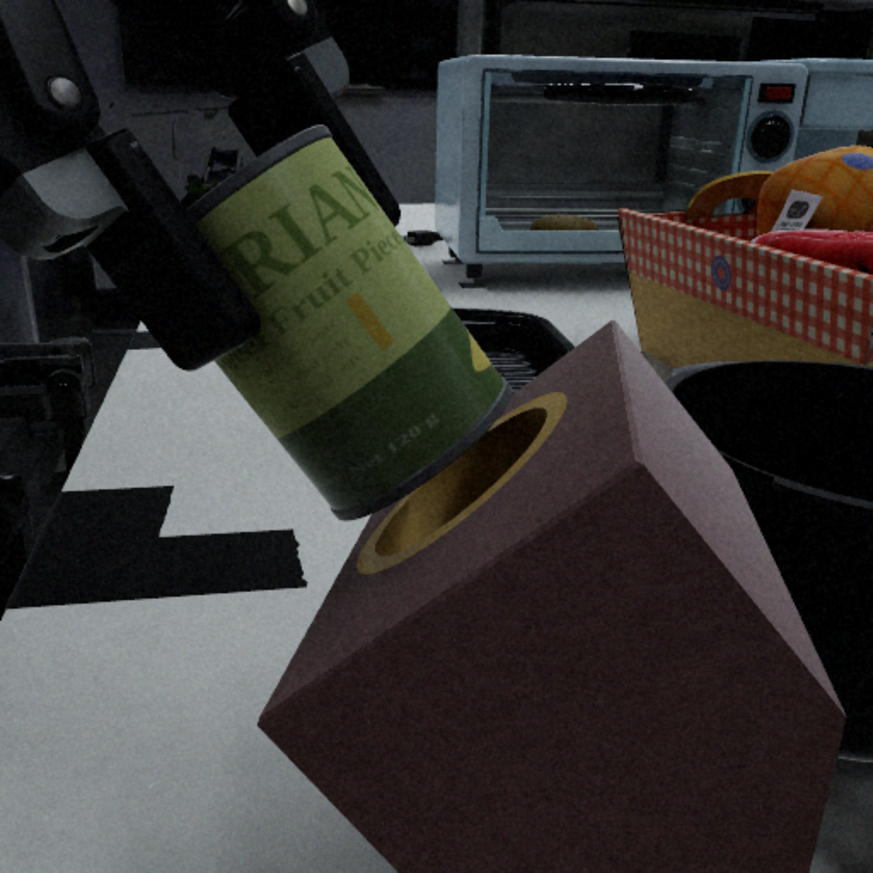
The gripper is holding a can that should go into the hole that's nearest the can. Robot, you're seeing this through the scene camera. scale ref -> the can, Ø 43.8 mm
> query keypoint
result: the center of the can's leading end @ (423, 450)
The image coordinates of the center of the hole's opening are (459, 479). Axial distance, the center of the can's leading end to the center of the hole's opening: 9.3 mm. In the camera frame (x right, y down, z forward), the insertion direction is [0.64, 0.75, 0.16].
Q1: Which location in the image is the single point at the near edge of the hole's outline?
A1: (476, 499)
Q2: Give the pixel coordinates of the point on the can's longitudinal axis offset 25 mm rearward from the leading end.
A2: (348, 351)
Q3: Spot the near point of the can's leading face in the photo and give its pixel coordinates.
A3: (440, 473)
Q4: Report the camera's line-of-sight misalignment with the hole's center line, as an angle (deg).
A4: 78
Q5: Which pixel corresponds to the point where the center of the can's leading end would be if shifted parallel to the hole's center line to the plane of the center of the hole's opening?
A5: (452, 485)
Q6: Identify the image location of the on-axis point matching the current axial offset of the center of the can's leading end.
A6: (429, 445)
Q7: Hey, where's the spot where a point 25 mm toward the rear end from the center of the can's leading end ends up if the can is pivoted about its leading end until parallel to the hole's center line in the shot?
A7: (342, 356)
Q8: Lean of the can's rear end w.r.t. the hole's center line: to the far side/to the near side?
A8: Near side
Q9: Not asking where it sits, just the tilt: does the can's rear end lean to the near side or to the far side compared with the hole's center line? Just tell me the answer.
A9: Near side
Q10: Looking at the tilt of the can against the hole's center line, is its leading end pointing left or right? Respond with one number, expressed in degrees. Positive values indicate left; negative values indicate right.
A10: 3
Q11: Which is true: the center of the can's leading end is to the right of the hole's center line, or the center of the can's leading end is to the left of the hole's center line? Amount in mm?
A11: 1.8 mm left
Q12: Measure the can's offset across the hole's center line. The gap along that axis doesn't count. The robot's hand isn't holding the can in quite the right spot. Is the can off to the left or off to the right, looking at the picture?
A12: It's off to the left.
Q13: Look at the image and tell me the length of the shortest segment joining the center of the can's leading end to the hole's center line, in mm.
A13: 1.8
